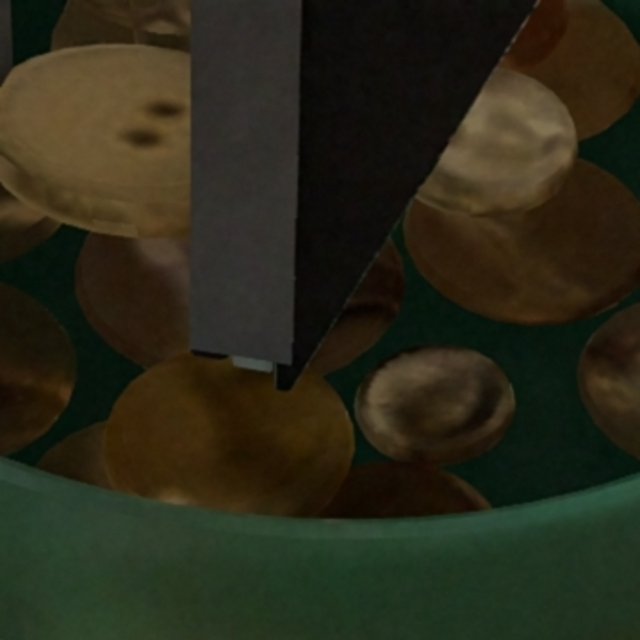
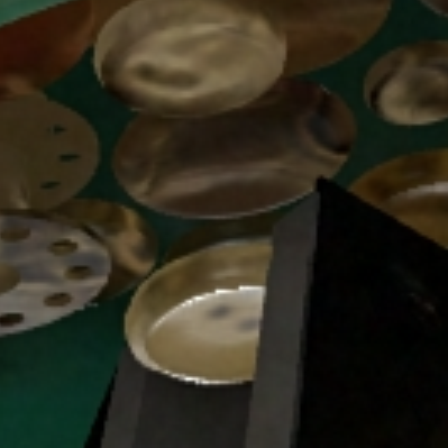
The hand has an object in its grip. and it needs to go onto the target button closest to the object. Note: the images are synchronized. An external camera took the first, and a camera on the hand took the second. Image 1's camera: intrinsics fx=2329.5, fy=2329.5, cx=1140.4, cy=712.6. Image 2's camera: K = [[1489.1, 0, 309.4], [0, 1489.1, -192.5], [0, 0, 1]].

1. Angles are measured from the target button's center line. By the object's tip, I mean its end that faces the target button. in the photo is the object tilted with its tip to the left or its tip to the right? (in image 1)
left

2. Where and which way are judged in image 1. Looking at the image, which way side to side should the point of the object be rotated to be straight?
Right

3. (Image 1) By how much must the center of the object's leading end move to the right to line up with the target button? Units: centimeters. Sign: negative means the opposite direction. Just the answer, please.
0.6

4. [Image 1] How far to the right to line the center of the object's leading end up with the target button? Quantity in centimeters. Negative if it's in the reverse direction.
0.6

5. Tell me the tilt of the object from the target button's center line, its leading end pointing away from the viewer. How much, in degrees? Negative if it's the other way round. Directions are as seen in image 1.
-6

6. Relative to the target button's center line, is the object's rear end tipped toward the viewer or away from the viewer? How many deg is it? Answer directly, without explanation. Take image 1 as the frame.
away, 6°

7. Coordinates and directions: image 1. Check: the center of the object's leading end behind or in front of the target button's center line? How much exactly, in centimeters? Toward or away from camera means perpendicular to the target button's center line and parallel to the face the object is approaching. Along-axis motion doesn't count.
0.0 cm
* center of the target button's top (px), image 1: (241, 264)
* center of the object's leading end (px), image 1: (143, 165)
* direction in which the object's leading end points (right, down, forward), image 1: [-0.23, 0.67, 0.71]
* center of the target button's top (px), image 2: (237, 160)
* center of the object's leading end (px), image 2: (236, 293)
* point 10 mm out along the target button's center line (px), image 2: (253, 261)
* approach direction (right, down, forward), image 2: [-0.17, -0.72, 0.68]
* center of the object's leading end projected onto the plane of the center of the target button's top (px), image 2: (221, 194)
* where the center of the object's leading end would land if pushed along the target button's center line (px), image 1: (156, 270)
